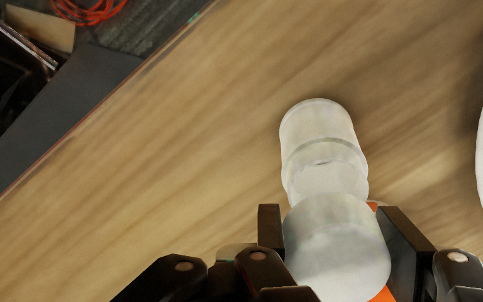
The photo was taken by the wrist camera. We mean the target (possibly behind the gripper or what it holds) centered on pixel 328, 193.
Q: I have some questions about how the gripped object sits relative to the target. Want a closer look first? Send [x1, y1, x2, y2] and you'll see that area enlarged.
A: [180, 82, 400, 302]
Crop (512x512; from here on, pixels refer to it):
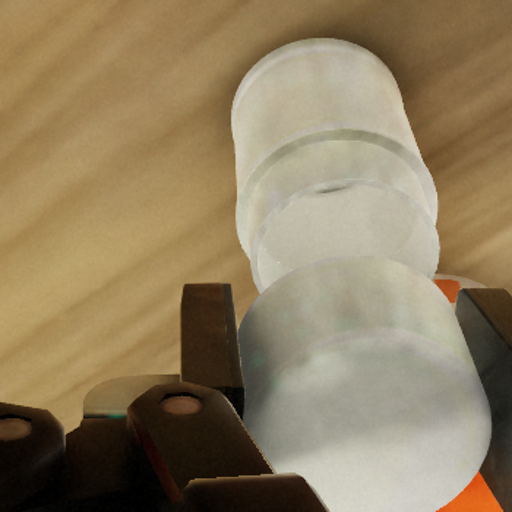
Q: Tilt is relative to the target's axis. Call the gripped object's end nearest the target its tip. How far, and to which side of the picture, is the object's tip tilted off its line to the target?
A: 2° to the left
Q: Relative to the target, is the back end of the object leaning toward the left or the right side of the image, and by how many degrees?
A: Toward the right side, 2 degrees
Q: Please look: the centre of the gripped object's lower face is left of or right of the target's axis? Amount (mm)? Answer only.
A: 2.6 mm left
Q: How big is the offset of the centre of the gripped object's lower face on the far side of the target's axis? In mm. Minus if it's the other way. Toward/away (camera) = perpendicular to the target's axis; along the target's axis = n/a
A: 2.3
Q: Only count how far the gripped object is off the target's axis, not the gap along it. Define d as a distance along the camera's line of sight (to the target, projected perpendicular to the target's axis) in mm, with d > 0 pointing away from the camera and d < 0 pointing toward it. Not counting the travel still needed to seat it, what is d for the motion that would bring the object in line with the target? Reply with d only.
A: -2.3
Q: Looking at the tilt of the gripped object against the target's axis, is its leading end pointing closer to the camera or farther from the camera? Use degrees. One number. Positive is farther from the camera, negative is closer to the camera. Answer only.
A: 4
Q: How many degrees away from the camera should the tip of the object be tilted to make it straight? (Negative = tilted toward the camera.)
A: -4°
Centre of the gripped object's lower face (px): (346, 350)
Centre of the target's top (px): (345, 259)
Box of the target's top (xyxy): [250, 180, 439, 333]
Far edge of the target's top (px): (359, 331)
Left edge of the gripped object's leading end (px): (235, 372)
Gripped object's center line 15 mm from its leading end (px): (363, 419)
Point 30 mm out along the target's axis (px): (374, 393)
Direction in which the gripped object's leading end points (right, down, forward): [0.00, -0.46, 0.89]
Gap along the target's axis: 18.1 mm
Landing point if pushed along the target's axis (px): (331, 274)
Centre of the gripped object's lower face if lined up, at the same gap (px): (361, 335)
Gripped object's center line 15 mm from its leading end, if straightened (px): (360, 425)
